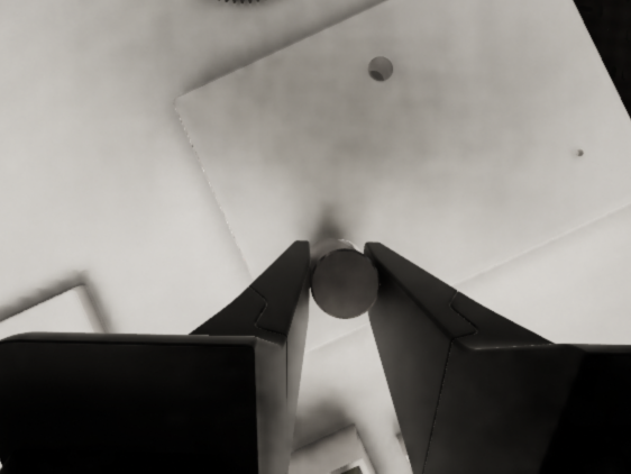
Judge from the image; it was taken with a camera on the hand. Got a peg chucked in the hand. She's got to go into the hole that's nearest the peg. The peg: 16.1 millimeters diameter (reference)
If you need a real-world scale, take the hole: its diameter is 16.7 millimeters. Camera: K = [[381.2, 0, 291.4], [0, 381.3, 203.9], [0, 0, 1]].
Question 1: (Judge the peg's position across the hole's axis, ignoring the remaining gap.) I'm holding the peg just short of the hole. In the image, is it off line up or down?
up
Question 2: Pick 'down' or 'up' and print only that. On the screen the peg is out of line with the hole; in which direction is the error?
up
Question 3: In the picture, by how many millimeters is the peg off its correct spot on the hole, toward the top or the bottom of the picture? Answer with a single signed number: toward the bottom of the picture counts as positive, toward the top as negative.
-1 mm
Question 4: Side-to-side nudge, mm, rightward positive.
4 mm
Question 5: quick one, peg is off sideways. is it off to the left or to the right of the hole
to the left
